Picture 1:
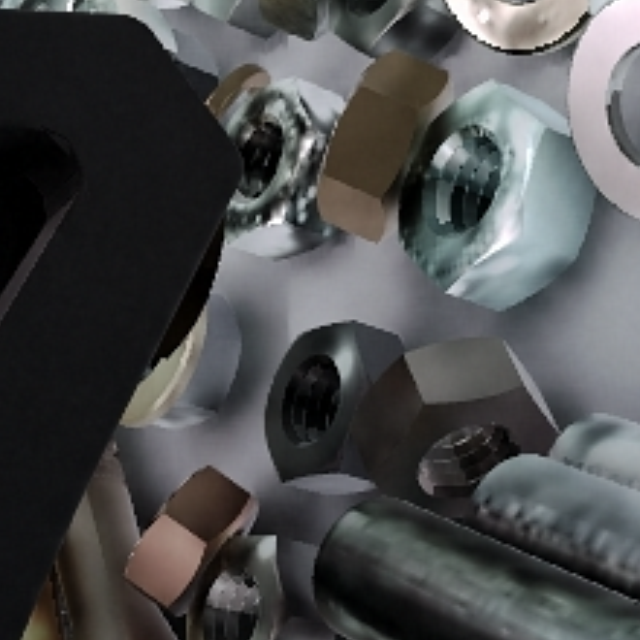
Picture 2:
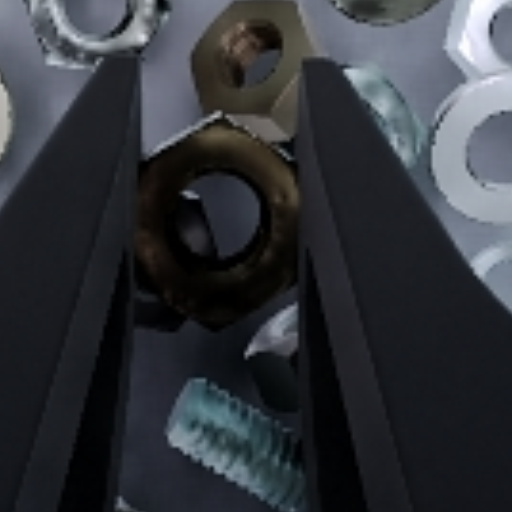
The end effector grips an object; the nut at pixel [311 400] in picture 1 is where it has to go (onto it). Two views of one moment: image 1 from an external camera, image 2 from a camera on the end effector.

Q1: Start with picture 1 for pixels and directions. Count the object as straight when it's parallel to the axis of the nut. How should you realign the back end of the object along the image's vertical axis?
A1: Tilt it up
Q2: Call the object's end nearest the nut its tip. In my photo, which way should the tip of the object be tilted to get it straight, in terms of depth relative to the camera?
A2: Away from the camera
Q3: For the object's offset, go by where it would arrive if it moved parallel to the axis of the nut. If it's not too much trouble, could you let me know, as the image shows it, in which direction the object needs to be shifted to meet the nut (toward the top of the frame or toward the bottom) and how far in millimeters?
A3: Toward the bottom of the frame, 7.6 mm
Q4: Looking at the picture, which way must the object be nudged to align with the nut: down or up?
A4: Down
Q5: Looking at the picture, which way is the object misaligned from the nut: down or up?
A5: Up
